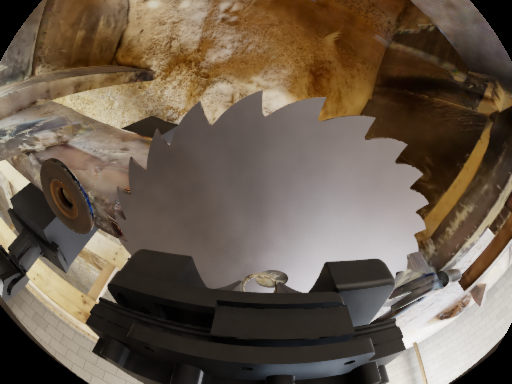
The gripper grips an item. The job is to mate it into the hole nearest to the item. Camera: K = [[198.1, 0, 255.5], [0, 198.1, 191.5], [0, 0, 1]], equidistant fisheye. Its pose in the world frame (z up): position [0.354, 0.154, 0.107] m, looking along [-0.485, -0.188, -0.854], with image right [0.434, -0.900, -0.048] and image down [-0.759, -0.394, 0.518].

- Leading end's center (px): (259, 287)
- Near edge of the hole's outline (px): (272, 269)
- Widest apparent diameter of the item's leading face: 37 px
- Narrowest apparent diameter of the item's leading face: 27 px
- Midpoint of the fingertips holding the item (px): (258, 285)
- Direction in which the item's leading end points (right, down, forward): [0.05, -0.20, 0.98]
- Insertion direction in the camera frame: [0.05, -0.52, 0.85]
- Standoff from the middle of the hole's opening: 16 mm
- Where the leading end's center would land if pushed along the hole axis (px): (260, 271)

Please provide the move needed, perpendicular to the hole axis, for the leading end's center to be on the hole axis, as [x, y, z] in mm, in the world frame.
[-6.2, -14.7, 0.0]

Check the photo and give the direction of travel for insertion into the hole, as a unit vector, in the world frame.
[0.00, 0.00, -1.00]

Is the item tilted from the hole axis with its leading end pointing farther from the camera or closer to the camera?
Farther

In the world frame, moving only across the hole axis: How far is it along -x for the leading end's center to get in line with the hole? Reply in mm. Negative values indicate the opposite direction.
6

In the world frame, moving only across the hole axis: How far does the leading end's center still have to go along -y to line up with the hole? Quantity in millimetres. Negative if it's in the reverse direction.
15

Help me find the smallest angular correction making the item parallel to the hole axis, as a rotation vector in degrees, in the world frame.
[9, -17, 0]

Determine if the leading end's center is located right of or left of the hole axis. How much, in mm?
10 mm left

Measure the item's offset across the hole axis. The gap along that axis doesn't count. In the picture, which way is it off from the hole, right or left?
left

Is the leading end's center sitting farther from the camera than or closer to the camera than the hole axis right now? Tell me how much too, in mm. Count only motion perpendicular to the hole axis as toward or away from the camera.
12 mm closer
